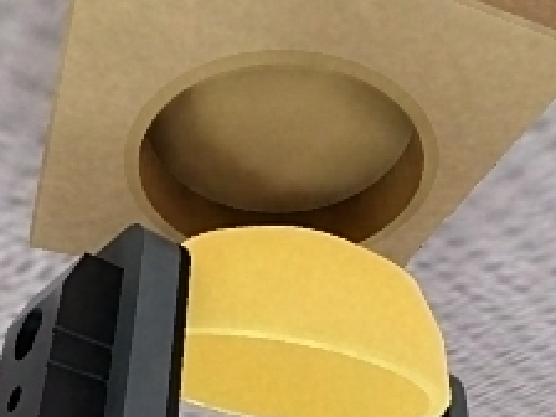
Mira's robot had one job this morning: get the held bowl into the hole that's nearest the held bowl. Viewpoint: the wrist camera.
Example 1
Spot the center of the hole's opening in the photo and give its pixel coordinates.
x=281, y=177
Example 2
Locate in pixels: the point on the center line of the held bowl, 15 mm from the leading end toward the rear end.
x=283, y=356
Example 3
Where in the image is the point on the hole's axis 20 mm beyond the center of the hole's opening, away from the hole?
x=284, y=275
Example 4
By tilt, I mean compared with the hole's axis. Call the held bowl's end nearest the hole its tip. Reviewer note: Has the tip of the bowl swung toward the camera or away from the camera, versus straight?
The tip has swung 11° toward the camera.
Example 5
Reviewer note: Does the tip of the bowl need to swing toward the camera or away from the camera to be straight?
The tip needs to swing 11° away from the camera.
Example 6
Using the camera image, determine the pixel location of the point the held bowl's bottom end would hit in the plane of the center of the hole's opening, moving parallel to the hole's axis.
x=294, y=176
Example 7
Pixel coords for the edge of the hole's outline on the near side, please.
x=276, y=62
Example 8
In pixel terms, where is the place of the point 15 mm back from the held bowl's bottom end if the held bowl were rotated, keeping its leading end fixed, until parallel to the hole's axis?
x=302, y=350
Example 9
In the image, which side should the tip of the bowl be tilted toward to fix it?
Left
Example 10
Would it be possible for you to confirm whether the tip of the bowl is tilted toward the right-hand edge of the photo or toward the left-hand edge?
It is tilted toward the right-hand edge.
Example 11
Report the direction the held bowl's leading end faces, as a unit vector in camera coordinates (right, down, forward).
[0.15, -0.93, 0.35]
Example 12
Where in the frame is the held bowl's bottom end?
x=298, y=265
